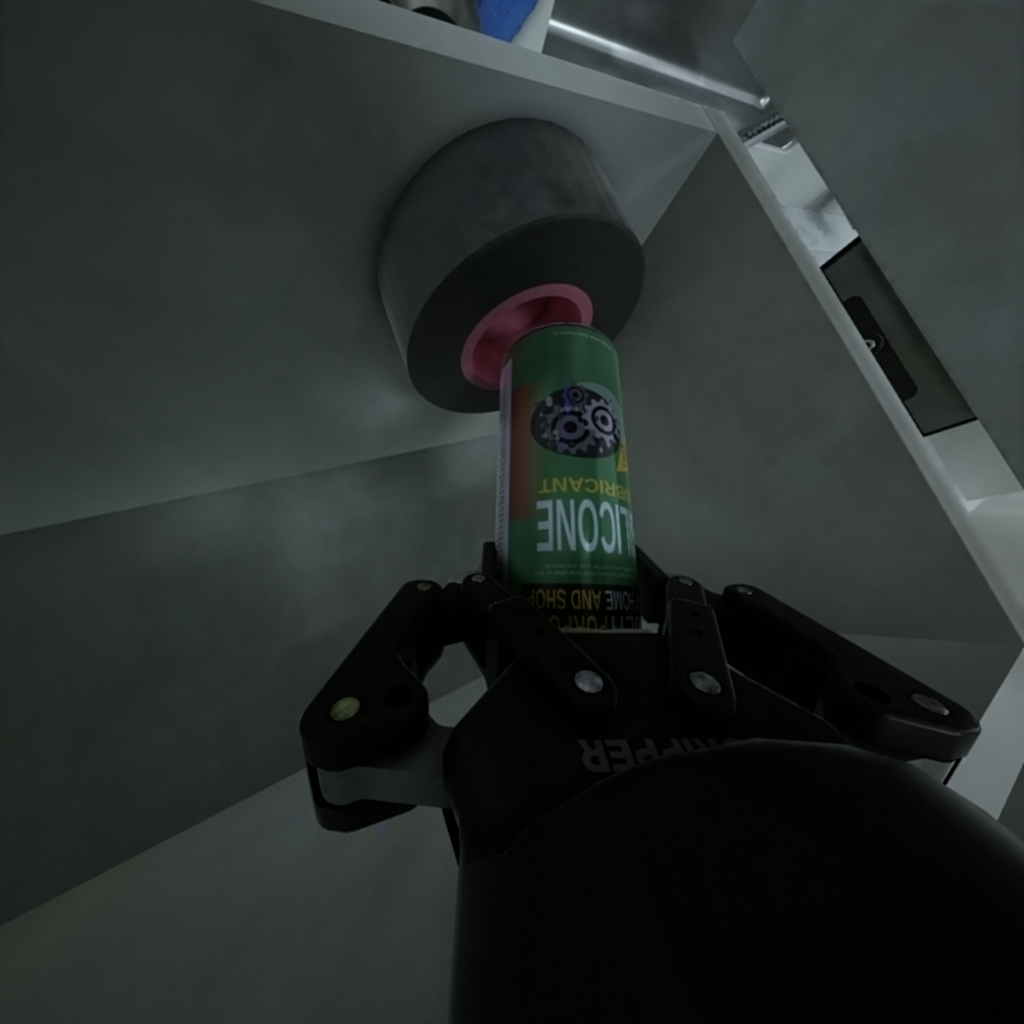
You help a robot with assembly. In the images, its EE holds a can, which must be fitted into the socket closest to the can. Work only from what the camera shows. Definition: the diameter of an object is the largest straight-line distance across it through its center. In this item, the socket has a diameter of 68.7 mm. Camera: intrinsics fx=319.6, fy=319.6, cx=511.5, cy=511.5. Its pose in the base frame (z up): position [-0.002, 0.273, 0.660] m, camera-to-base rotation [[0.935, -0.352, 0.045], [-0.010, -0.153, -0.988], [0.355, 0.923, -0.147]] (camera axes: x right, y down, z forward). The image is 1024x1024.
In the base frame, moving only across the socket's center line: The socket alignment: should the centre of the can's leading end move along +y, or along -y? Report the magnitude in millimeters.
2.0 mm -y
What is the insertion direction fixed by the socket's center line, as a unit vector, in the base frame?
[0.00, 0.00, -1.00]
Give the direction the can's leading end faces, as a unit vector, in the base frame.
[0.37, -0.13, -0.92]
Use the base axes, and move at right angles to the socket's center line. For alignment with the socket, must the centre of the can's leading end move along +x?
no
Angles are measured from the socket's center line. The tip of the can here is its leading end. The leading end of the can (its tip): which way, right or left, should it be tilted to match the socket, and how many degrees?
Left, 17.9°
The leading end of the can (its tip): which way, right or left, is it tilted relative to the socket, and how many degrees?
Right, 17.9°
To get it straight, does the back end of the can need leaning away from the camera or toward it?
Away from the camera
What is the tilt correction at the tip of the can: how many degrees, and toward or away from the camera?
14.5° toward the camera
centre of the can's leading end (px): (557, 367)
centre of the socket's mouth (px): (526, 346)
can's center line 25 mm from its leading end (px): (558, 405)
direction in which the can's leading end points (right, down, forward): [0.02, -0.96, 0.28]
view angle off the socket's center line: 57.4°
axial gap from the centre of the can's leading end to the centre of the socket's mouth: 20.2 mm
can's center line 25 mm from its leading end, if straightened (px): (574, 405)
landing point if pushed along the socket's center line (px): (544, 338)
